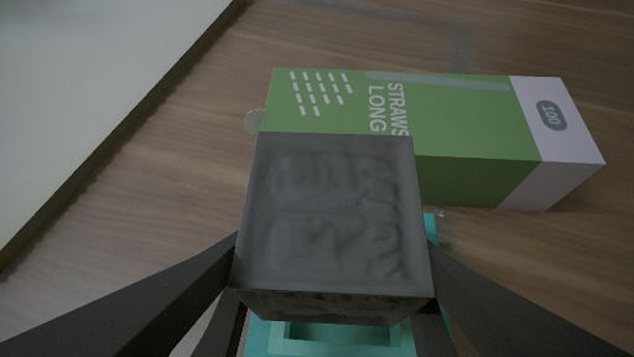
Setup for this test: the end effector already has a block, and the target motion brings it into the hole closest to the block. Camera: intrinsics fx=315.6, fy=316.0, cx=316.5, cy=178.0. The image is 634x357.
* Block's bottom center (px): (328, 258)
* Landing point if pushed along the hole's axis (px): (327, 275)
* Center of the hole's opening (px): (343, 283)
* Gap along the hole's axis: 26 mm

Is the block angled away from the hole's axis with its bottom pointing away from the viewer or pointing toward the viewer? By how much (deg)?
1 degree away

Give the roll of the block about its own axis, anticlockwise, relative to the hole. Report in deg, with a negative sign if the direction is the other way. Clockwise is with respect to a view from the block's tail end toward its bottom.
1

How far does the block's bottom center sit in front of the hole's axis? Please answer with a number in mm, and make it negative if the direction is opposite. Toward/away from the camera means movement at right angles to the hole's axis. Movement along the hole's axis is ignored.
-3
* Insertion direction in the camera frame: [0.01, 0.55, 0.84]

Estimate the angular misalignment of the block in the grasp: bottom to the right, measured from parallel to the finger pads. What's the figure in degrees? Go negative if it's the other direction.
0

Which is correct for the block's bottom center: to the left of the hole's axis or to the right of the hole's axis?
Left

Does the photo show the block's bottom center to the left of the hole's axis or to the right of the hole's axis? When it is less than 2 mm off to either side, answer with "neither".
Left
